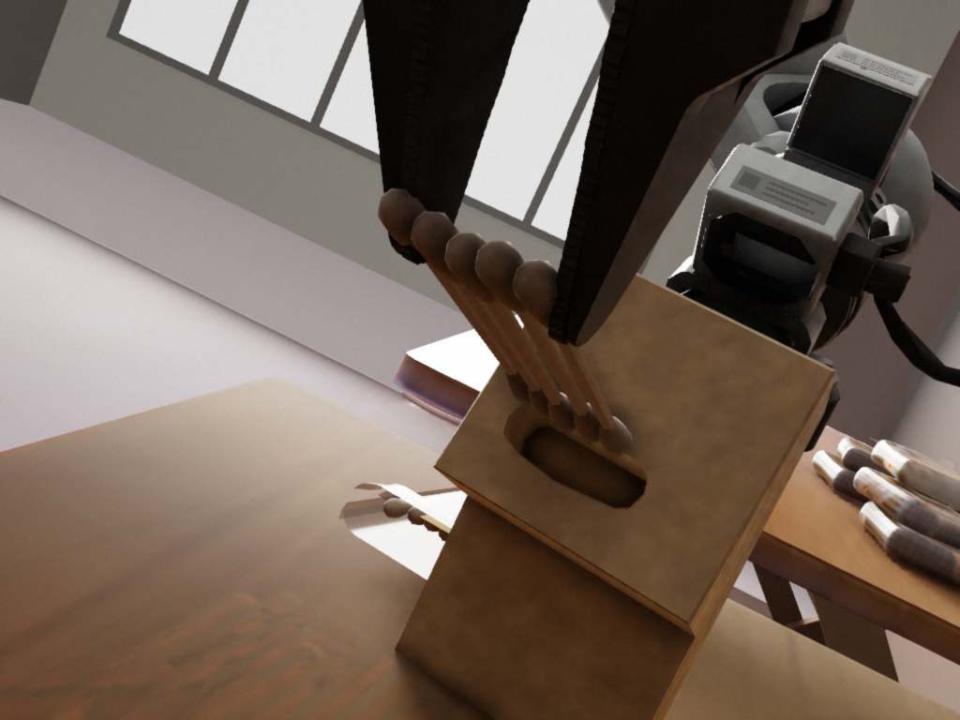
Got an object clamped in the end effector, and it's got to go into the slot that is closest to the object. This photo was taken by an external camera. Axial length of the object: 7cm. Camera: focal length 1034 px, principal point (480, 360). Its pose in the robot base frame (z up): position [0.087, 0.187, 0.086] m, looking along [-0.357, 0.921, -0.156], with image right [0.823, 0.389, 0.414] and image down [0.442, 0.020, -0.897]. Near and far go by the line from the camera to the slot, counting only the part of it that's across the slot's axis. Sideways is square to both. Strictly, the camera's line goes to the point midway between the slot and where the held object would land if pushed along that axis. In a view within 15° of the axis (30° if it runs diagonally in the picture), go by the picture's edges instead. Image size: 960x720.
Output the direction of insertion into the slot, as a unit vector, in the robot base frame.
[0.00, 0.94, -0.34]
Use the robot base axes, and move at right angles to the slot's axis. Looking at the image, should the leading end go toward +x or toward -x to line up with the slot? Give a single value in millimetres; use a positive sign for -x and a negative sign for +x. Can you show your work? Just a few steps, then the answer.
Move to the right ≈ -3.0 mm, along [0.50, 0.29, 0.81]
Move further from the camera ≈ -4.4 mm, along [-0.86, 0.17, 0.47]
x: -3.0 × 0.5 + -4.4 × -0.86 = 2.3 mm
Answer: -2.3
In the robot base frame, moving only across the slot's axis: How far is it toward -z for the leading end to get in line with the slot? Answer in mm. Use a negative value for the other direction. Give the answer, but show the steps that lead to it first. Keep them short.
Move to the right ≈ -3.0 mm, along [0.50, 0.29, 0.81]
Move further from the camera ≈ -4.4 mm, along [-0.86, 0.17, 0.47]
z: -3.0 × 0.81 + -4.4 × 0.47 = -4.5 mm
Answer: 4.5
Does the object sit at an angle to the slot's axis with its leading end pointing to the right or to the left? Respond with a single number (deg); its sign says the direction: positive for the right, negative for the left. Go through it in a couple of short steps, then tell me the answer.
Leading end at (574, 422)
50 mm back along its center line: (504, 310)
If it were straight, that would be at (511, 306)
The difference has a component of 8.1 px to the left
At about 8.82 px/mm, that's 8.1 / 8.82 = 0.9 mm
Its rear end leans asin(0.9 / 50) = 1° that way, so its leading end points to the right
Answer: 1
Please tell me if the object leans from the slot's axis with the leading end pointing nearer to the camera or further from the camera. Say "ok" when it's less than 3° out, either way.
ok
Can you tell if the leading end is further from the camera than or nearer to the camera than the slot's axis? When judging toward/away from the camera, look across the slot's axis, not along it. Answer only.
further
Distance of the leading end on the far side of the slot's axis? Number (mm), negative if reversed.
4.4
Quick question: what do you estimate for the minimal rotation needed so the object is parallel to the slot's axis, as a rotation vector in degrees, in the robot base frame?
[-1, 0, 0]
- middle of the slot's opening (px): (572, 457)
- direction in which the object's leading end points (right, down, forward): [0.24, 0.31, 0.92]
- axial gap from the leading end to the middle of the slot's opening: 1.0 mm
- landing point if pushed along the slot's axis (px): (575, 424)
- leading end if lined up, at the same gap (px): (571, 455)
